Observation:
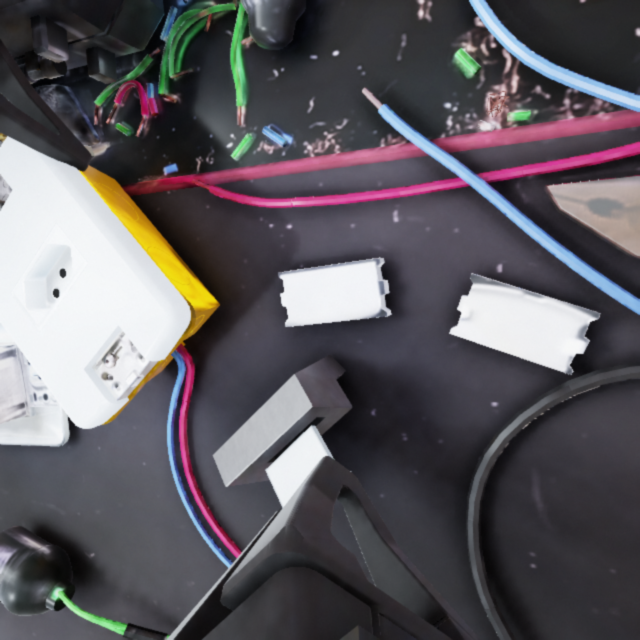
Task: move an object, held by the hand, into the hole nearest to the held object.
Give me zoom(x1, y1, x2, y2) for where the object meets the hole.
zoom(190, 390, 330, 530)
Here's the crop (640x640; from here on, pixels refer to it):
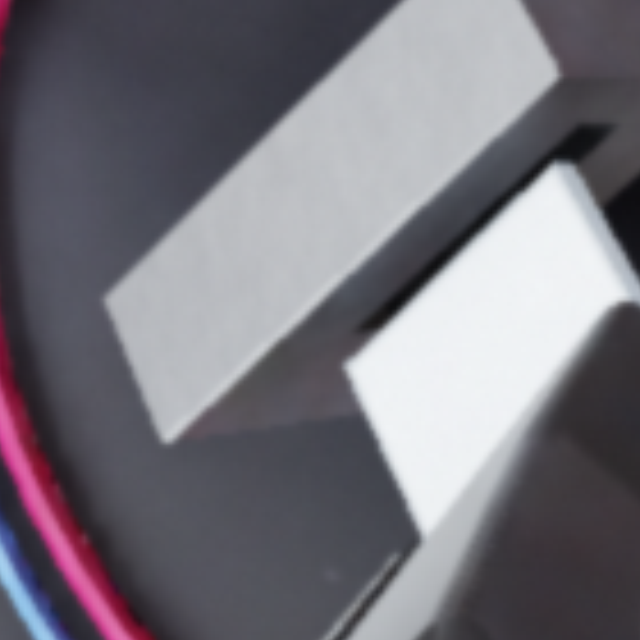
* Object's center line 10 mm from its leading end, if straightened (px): (509, 373)
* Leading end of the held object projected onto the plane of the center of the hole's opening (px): (436, 226)
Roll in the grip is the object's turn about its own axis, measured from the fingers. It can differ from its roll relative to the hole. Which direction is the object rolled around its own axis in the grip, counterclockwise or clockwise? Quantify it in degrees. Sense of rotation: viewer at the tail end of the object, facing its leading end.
1 degree counterclockwise
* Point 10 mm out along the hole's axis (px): (536, 331)
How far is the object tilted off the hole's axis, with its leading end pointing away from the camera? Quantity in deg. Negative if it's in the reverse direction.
5
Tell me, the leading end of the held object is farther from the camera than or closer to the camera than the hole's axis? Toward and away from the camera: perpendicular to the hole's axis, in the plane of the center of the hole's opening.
Closer
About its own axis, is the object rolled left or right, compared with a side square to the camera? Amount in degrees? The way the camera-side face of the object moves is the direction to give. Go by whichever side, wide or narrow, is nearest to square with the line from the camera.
34 degrees left
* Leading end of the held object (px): (456, 267)
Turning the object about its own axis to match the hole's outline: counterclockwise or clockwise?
Counterclockwise
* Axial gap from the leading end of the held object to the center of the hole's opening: 4 mm
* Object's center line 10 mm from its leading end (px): (508, 369)
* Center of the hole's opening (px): (484, 230)
